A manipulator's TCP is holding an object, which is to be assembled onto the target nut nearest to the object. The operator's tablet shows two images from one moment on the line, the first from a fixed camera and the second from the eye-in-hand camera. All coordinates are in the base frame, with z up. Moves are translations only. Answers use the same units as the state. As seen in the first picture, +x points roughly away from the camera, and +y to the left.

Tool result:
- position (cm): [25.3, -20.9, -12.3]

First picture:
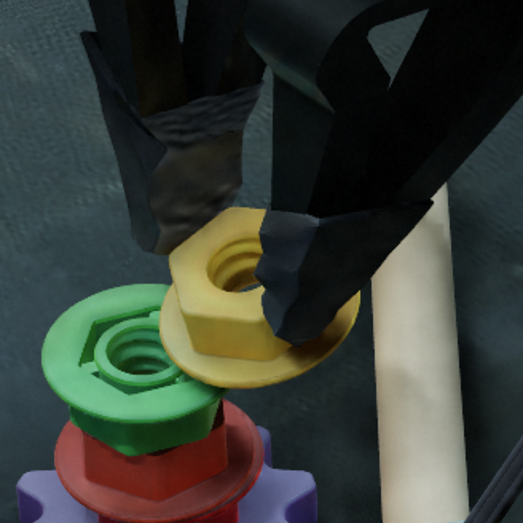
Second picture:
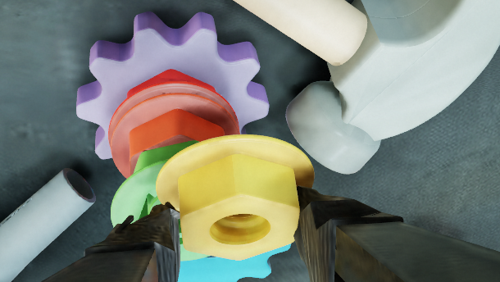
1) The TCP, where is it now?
[25.3, -20.9, -12.3]
